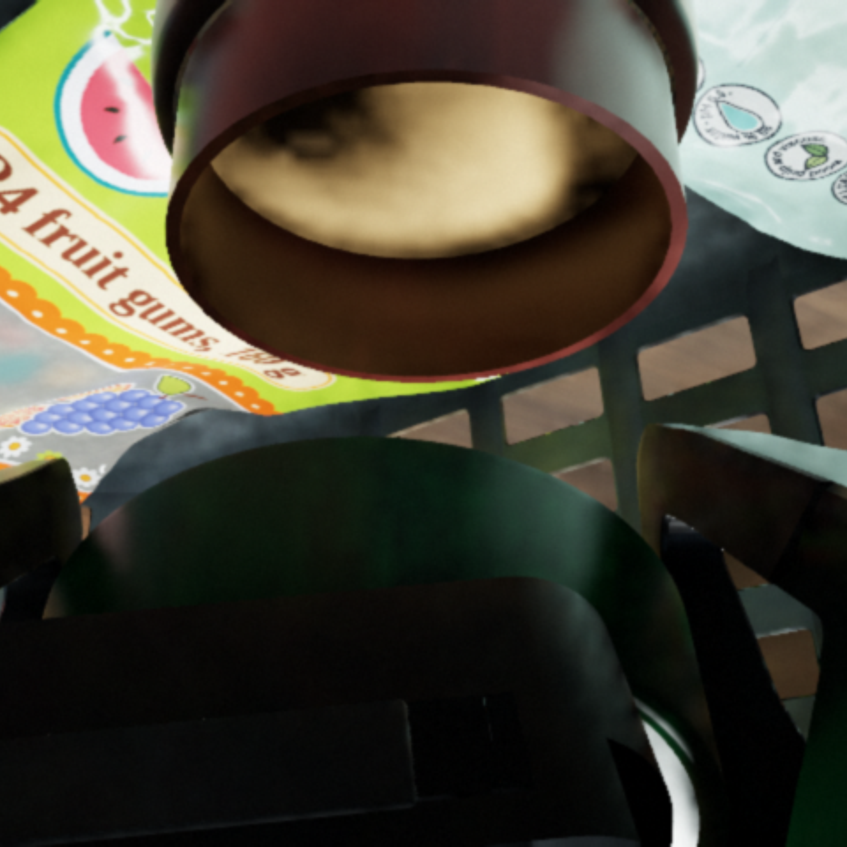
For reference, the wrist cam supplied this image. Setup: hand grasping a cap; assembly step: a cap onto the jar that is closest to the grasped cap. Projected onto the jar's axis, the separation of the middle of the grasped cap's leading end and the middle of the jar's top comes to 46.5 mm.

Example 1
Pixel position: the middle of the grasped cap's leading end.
x=363, y=678
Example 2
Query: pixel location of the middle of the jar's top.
x=422, y=255
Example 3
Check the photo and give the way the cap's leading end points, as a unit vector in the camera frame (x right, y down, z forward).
[0.02, -0.64, 0.77]
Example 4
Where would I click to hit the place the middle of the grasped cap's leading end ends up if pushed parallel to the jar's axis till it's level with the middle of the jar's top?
x=369, y=306
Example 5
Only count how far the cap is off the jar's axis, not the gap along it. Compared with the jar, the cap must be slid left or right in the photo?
Right
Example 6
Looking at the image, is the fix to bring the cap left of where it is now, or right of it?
The fix is to bring it right.
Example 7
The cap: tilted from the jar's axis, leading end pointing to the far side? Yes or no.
Yes
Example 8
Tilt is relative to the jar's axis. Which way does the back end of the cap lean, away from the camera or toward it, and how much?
Toward the camera, 22 degrees.
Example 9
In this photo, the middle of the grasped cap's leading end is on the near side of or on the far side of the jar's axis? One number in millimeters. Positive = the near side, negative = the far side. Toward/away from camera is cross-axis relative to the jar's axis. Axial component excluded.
-10.7
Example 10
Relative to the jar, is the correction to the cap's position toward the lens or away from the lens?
Toward the lens
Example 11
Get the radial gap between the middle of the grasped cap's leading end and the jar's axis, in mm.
12.4
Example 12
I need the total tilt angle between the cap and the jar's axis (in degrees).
22
